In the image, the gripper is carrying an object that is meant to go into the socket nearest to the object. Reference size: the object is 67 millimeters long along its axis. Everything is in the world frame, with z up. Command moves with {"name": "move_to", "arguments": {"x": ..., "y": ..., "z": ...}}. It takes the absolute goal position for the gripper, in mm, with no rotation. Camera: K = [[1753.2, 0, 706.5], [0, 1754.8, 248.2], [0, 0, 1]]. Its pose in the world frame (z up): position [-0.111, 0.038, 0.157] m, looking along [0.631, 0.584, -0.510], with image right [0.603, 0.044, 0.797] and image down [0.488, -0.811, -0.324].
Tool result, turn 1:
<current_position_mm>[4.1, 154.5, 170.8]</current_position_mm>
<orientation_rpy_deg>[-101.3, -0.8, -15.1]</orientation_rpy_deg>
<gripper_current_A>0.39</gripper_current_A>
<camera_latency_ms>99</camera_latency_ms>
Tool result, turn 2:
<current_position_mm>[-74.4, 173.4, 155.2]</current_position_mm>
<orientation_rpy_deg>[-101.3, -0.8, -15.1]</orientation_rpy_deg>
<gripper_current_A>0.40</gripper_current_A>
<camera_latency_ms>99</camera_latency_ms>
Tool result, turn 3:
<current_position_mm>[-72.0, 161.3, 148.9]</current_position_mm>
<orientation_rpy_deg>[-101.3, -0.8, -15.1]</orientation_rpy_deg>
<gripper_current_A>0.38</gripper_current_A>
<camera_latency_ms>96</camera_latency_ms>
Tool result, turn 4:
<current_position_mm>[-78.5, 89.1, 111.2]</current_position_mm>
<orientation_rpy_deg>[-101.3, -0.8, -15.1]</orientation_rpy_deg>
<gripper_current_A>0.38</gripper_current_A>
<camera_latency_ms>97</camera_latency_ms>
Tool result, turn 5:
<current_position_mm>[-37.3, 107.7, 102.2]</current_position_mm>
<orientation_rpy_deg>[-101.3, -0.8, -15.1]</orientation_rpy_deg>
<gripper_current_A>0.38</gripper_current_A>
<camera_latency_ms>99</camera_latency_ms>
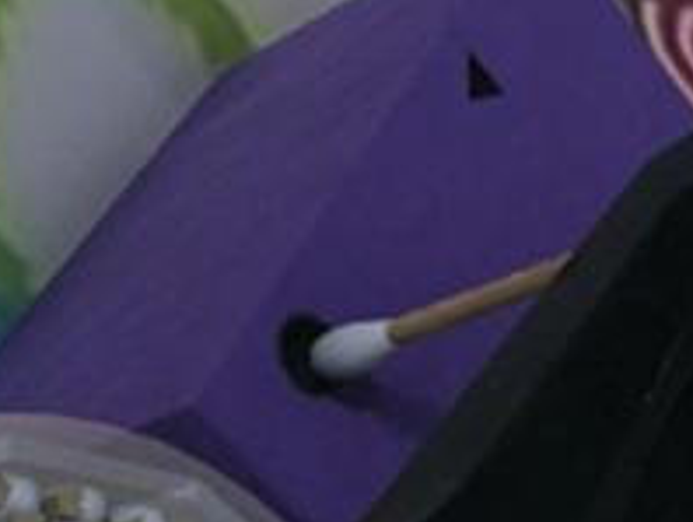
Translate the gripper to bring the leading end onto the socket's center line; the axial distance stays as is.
{"name": "move_to", "arguments": {"x": -37.6, "y": 108.4, "z": 102.2}}
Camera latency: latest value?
99 ms
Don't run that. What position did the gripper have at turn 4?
[-78.5, 89.1, 111.2]
